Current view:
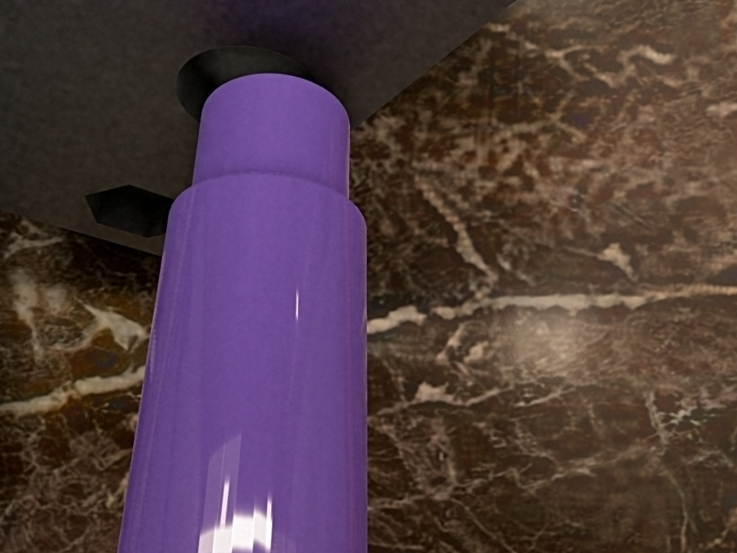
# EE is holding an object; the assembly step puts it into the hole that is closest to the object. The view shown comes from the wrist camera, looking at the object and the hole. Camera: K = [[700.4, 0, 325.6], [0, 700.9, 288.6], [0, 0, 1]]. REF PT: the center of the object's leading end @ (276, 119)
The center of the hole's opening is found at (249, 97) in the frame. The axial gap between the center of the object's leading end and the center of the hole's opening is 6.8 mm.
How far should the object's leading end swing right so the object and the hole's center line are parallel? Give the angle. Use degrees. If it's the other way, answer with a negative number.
0
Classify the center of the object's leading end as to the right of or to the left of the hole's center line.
Right
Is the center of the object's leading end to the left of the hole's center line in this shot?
No
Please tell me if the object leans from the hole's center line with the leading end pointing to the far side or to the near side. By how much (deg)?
0 degrees
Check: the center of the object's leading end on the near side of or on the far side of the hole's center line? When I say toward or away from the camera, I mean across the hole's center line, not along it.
Near side
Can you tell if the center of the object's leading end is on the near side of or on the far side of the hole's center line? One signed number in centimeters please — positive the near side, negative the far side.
0.4
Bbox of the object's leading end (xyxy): [202, 69, 349, 160]
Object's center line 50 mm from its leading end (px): (255, 405)
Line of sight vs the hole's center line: 52 degrees
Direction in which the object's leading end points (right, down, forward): [0.03, -0.92, 0.40]
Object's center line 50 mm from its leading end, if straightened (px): (255, 406)
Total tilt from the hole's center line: 0 degrees
